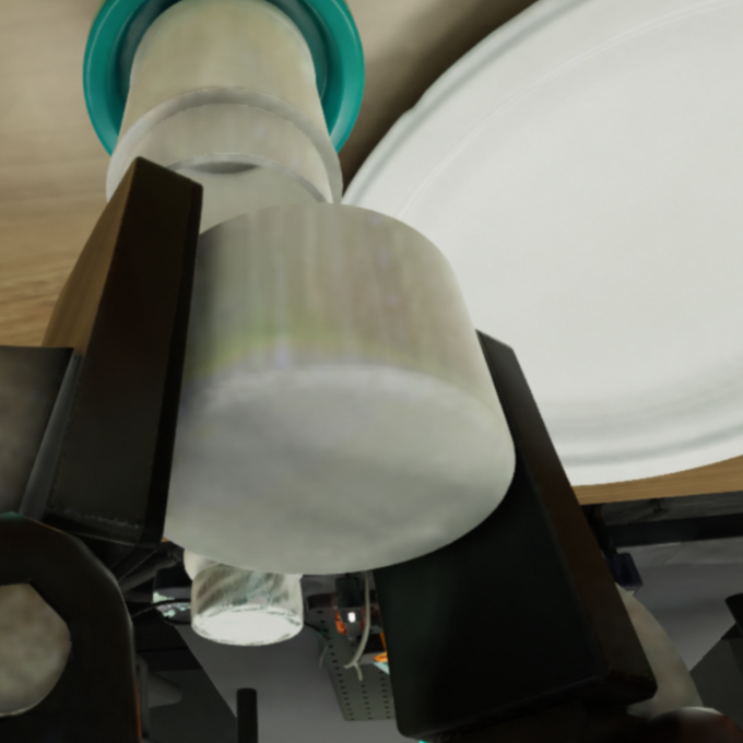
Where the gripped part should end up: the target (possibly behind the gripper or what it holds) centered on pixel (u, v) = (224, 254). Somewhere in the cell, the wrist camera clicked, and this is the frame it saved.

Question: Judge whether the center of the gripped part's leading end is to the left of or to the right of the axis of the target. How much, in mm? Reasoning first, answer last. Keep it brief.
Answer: Leading end at [299, 330], target at [224, 254]
Gap along the axis ≈ 18.0 mm
Pushed straight on, it lands at [288, 226]
Its miss has a component of 65.6 px to the right
Scale that way ≈ 7.9 px/mm
Offset = 65.6 / 7.9 = 8.3 mm
Answer: 8.3 mm right
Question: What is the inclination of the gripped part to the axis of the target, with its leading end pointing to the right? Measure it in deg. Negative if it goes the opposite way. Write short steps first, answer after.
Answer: Leading end at [299, 330]
20 mm back along its center line: [315, 501]
If it were straight, that would be at [317, 501]
The difference has a component of 2.5 px to the left
At about 12.01 px/mm, that's 2.5 / 12.01 = 0.2 mm
Its rear end leans asin(0.2 / 20) = 1° that way, so its leading end points to the right
Answer: +1
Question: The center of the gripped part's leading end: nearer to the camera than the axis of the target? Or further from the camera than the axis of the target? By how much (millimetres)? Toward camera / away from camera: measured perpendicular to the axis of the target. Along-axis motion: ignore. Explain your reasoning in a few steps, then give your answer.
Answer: Leading end at [299, 330], target at [224, 254]
Gap along the axis ≈ 18.0 mm
Pushed straight on, it lands at [288, 226]
Its miss has a component of 24.8 px nearer to the camera
Scale that way ≈ 6.24 px/mm
Offset = 24.8 / 6.24 = 4.0 mm
Answer: 4.0 mm nearer
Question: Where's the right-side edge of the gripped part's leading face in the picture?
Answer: [459, 323]
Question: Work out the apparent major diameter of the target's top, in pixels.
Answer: 229
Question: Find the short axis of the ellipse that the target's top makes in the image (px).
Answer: 179
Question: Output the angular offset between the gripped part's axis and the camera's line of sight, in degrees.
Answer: 46
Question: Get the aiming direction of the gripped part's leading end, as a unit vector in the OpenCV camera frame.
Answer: [0.02, -0.71, 0.70]
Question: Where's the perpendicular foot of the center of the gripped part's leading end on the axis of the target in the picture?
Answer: [223, 358]
